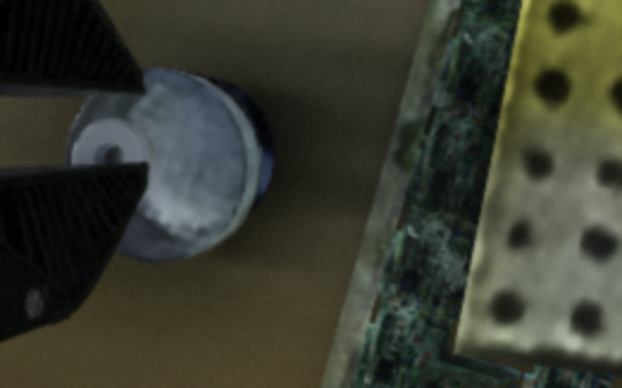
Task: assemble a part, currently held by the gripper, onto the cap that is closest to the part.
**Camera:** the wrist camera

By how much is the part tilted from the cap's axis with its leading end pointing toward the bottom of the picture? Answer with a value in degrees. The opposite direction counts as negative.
5.1
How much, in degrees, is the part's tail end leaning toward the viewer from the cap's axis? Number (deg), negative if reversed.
6.3
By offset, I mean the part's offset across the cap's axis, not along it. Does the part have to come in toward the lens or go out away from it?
out
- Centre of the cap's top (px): (152, 165)
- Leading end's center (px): (118, 160)
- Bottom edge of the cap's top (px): (153, 263)
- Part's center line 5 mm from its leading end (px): (108, 157)
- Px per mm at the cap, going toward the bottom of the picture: 4.2
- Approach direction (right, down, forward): [0.16, -0.06, 0.99]
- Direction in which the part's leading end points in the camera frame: [0.05, 0.03, 1.00]
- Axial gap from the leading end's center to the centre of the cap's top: 31.5 mm
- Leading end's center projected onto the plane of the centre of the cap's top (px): (182, 161)
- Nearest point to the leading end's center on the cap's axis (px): (83, 165)
